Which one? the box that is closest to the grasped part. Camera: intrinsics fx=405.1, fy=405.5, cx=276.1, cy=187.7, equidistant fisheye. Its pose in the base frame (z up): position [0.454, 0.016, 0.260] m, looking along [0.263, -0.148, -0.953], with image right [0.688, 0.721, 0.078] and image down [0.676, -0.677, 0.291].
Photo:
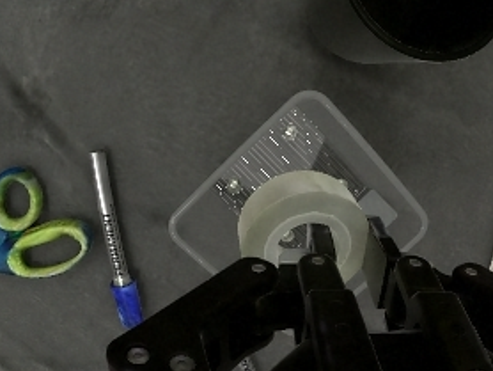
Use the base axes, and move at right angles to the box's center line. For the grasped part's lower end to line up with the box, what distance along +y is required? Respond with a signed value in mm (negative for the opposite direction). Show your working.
Move right ≈ 0.6 mm, along [0.41, 0.91, 0.00]
Move farther from the camera ≈ 11.0 mm, along [0.91, -0.41, 0.00]
y: 0.6 × 0.91 + 11.0 × -0.41 = -4.0 mm
So: -4.0
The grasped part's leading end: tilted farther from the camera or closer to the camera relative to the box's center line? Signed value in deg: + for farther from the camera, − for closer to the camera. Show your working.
If it were straight, the grasped part would be seen about 24° from end-on
It's seen about 34° from end-on
Its tail end leans 34 - 24 = 10° farther from the camera, so its leading end points closer to the camera
So: -10
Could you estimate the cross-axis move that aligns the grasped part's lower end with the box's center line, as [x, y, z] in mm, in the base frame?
[10.3, -3.9, 0.0]
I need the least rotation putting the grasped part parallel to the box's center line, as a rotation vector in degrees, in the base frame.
[-4, -10, 0]
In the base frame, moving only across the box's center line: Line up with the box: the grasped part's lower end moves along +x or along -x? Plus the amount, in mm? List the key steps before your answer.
Move right ≈ 0.6 mm, along [0.41, 0.91, 0.00]
Move farther from the camera ≈ 11.0 mm, along [0.91, -0.41, 0.00]
x: 0.6 × 0.41 + 11.0 × 0.91 = 10.3 mm
So: 10.3 mm +x
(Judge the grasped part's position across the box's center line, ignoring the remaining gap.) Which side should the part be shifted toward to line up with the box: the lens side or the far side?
the far side
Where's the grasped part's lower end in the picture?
(301, 224)
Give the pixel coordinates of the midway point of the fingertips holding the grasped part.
(343, 237)
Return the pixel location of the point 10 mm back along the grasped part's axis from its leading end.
(306, 237)
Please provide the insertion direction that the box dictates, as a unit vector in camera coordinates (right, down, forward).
[-0.08, -0.29, 0.95]
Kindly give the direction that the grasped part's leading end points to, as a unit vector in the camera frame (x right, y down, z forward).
[-0.14, -0.45, 0.88]
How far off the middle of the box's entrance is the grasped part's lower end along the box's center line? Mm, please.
19.7 mm
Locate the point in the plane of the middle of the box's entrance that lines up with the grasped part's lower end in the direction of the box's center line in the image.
(296, 209)
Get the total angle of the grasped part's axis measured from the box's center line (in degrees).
11
